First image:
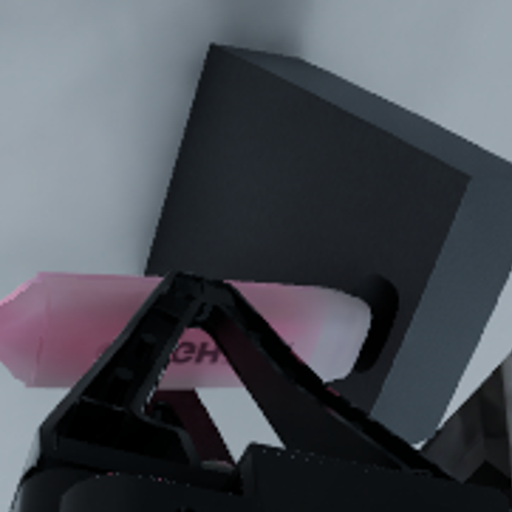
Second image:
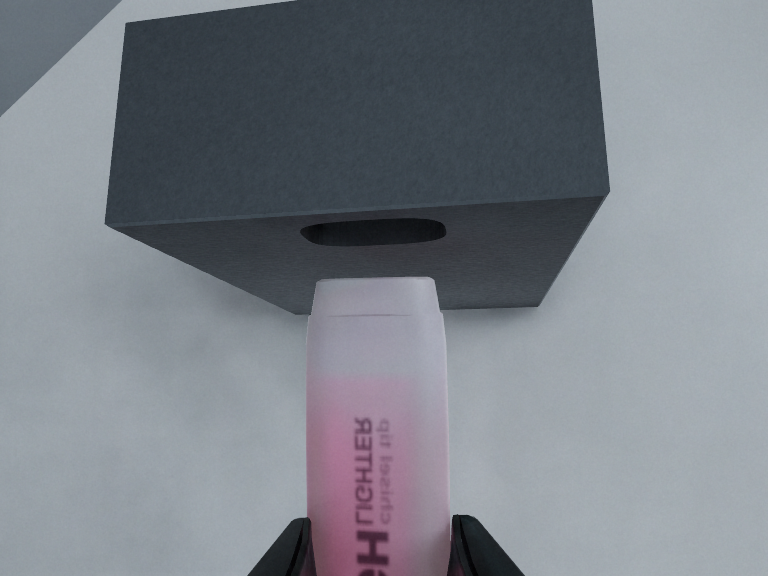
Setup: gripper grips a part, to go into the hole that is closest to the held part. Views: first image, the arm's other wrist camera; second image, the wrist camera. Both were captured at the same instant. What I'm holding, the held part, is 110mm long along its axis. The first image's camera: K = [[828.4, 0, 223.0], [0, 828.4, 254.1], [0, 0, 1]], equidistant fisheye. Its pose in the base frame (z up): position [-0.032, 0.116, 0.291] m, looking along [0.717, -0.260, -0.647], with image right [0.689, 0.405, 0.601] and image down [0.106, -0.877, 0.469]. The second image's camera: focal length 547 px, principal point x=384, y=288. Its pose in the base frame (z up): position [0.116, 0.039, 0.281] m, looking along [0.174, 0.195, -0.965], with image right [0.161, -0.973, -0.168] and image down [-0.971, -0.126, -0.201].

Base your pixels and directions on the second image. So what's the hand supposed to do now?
Tilt the part's back end 11.1° toward the camera, pivoting on its leading end. Move the part 3.6 mm away from the camera. Then push it straight in.
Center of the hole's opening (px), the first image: x=365, y=323
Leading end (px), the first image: x=350, y=337
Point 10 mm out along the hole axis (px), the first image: x=340, y=327
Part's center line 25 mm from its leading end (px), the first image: x=267, y=337
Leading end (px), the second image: x=375, y=278
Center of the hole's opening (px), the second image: x=373, y=233
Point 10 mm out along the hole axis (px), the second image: x=373, y=286
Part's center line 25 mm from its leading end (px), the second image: x=377, y=422
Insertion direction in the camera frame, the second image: [0.00, -0.98, 0.20]
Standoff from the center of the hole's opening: 9.2 mm
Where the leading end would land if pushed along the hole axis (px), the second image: x=375, y=227
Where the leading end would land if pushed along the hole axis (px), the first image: x=374, y=333
